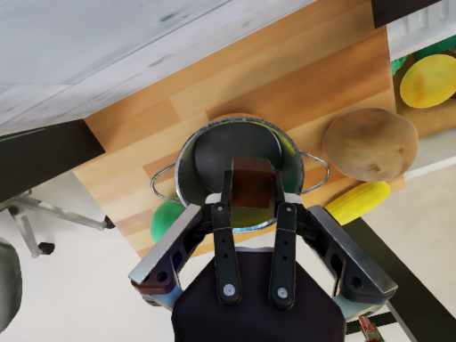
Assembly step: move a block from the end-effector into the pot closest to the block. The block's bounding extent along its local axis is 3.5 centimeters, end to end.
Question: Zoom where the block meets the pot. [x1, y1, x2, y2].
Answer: [120, 60, 360, 300]
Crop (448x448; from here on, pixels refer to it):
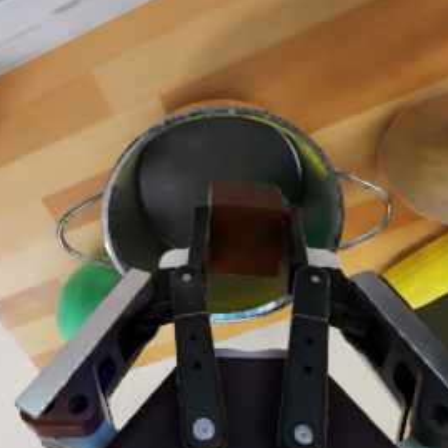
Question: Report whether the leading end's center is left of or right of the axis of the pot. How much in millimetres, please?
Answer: Right, 10.5 mm
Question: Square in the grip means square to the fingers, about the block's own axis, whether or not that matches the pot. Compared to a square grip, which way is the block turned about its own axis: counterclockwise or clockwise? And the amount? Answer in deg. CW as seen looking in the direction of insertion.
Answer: Clockwise, 9°
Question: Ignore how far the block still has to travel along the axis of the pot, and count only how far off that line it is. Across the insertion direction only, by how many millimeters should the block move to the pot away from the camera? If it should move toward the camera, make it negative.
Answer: +8.5 mm
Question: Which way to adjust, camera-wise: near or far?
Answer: Far.
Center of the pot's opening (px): [221, 228]
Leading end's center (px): [240, 212]
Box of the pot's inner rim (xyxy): [108, 113, 337, 318]
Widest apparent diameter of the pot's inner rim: 229 px
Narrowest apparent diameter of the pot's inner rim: 204 px
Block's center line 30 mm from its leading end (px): [244, 238]
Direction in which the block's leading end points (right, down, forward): [0.01, -0.40, 0.92]
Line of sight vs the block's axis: 24°
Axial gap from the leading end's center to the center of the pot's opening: 0.7 mm
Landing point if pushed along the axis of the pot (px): [240, 211]
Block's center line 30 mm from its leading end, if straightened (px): [244, 239]
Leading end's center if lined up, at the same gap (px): [222, 228]
